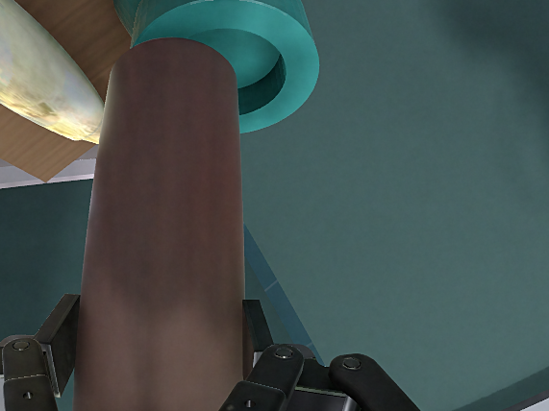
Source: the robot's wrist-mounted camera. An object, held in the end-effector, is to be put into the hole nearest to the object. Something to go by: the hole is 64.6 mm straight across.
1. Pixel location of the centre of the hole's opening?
[224, 77]

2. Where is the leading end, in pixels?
[173, 80]

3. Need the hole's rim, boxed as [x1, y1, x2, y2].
[161, 28, 286, 117]

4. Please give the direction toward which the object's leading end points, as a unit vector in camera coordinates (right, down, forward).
[0.02, -0.93, 0.36]

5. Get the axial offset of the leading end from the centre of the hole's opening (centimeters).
0.49 cm

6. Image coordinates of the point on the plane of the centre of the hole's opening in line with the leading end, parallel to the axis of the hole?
[173, 74]

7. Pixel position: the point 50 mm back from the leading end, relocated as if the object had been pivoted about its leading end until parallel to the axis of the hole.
[170, 160]

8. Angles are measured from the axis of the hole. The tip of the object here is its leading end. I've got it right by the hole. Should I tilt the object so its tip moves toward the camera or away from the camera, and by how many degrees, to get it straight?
Tip away from the camera, 3°

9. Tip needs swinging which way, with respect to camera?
Away from the camera.

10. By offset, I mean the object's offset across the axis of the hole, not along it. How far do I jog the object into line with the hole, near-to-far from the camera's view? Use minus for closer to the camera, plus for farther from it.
+2.6 mm

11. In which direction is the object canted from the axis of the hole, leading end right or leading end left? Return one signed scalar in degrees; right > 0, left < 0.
1
